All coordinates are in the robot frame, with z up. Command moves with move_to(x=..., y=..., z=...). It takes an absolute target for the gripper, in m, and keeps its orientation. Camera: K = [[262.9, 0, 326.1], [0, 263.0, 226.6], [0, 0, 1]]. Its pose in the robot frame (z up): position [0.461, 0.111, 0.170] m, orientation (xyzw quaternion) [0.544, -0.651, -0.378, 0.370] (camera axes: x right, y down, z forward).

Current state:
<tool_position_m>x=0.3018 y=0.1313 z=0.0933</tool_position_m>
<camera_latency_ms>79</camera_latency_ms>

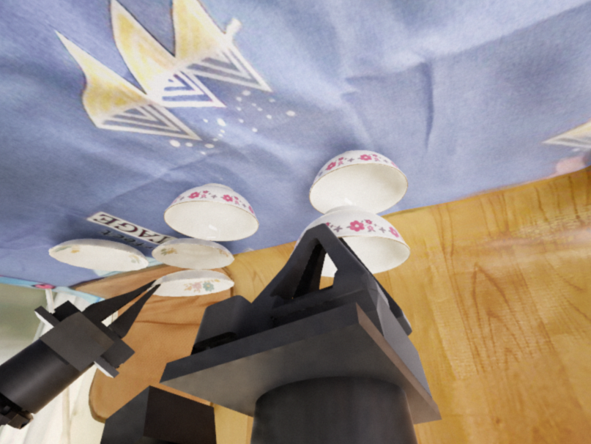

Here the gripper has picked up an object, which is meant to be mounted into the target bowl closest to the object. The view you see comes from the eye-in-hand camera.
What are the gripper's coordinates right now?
x=0.3018 y=0.1313 z=0.0933

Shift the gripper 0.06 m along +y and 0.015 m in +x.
move_to(x=0.3168, y=0.1913, z=0.0933)
